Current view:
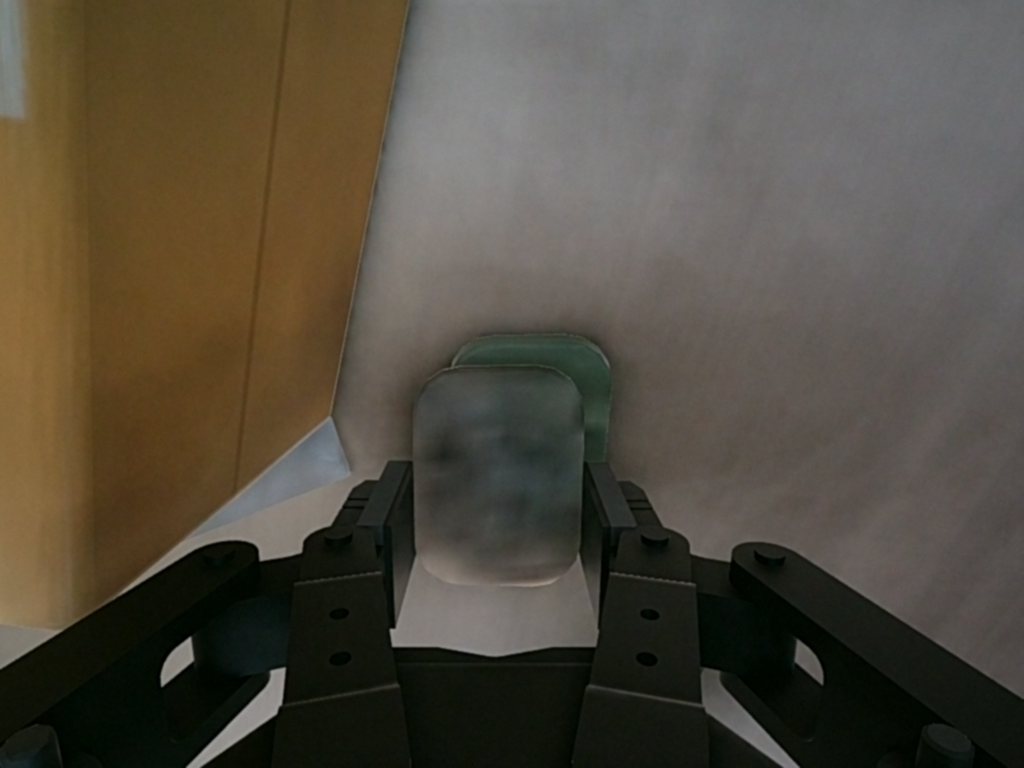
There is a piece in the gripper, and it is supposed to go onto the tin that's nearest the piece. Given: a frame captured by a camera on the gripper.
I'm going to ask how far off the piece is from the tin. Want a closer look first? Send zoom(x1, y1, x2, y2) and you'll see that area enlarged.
zoom(360, 270, 740, 650)
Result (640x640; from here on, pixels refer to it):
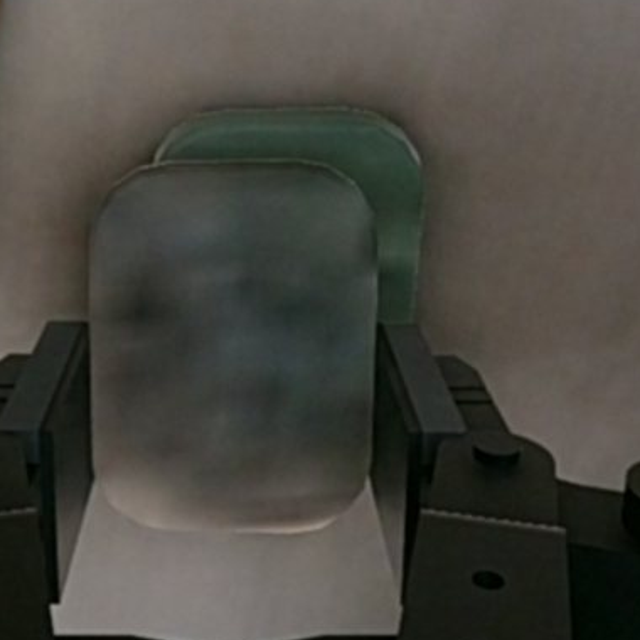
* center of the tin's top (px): [282, 288]
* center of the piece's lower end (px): [231, 345]
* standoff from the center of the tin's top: 10.5 mm
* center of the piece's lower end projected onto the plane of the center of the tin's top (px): [233, 303]
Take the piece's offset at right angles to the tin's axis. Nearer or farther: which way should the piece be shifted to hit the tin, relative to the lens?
Nearer
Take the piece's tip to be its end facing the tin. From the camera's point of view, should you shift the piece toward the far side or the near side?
The near side
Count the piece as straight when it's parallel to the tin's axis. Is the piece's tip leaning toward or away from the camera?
It's leaning away from the camera.
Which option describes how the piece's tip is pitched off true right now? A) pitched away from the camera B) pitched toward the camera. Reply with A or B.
A
